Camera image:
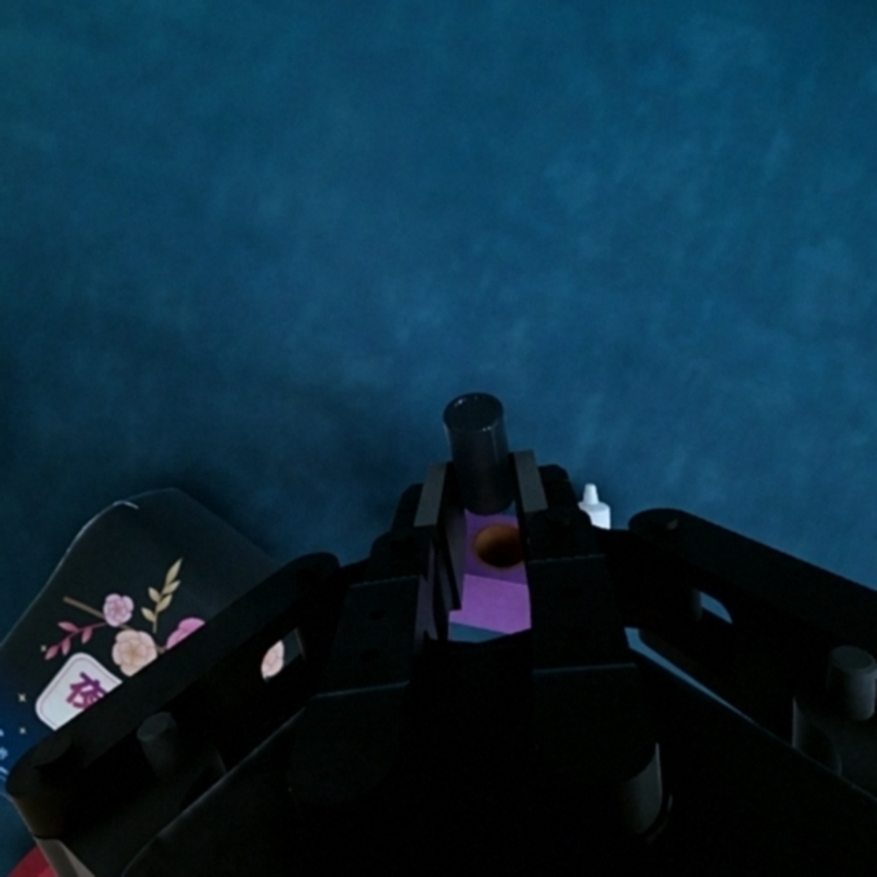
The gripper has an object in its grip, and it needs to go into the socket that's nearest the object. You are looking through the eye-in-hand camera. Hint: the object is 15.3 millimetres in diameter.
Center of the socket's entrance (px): (502, 545)
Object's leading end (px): (487, 495)
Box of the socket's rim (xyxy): [474, 525, 529, 567]
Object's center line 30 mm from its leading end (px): (473, 415)
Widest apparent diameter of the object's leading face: 55 px
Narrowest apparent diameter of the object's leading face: 41 px
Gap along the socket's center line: 19.1 mm
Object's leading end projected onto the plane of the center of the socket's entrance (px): (488, 540)
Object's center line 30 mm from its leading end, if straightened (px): (487, 409)
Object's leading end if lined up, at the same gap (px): (502, 500)
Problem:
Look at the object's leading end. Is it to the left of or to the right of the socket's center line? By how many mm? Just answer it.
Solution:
Left, 4.1 mm
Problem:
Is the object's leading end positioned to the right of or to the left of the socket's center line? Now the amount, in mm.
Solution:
Left, 4.1 mm
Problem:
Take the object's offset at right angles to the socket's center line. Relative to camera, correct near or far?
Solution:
Near
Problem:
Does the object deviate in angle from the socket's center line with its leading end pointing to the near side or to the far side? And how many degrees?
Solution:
Far side, 4°
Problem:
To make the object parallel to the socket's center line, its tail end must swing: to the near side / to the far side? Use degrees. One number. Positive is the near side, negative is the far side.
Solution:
-4
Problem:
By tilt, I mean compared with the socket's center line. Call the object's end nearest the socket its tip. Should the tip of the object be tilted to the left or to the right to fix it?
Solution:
The tip should be tilted to the left.
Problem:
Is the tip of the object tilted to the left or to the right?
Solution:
The tip is tilted to the right.
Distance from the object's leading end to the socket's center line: 4.6 mm
